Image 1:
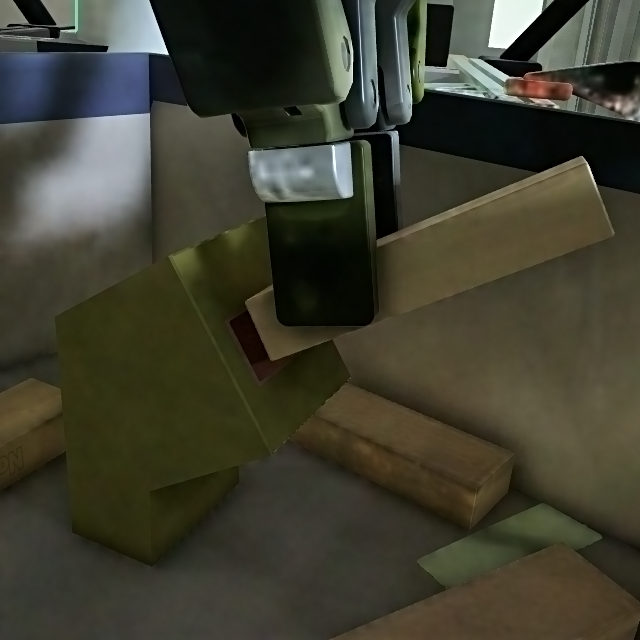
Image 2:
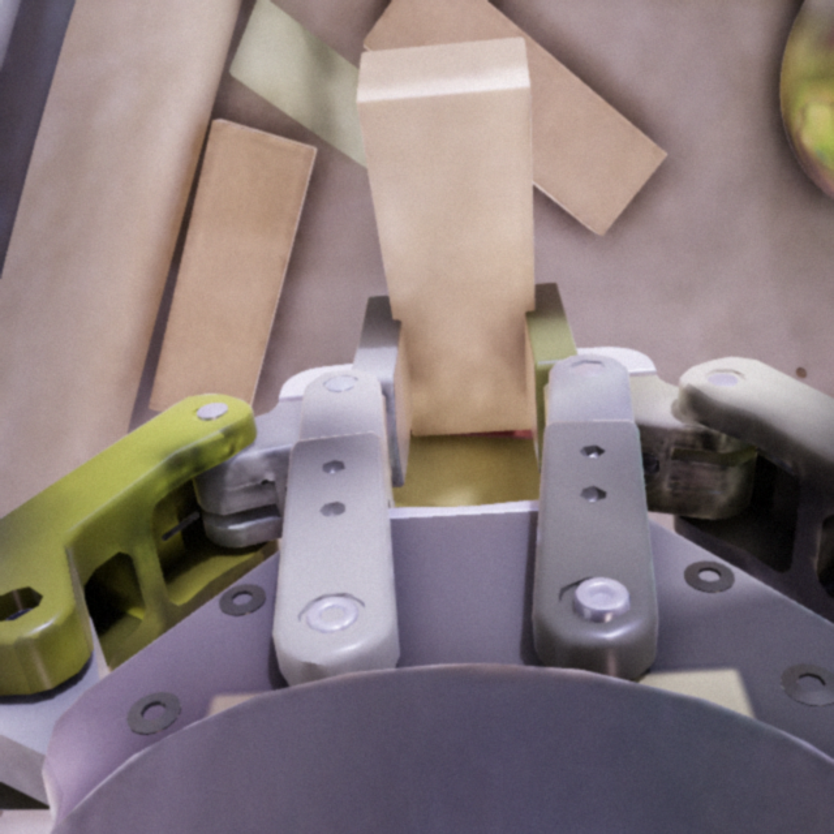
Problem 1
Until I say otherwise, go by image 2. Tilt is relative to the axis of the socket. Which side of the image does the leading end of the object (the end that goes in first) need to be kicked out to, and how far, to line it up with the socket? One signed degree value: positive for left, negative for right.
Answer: 11.7°
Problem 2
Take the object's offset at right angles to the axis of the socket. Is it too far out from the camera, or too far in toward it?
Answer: Too far in toward the camera, 2.8 mm.
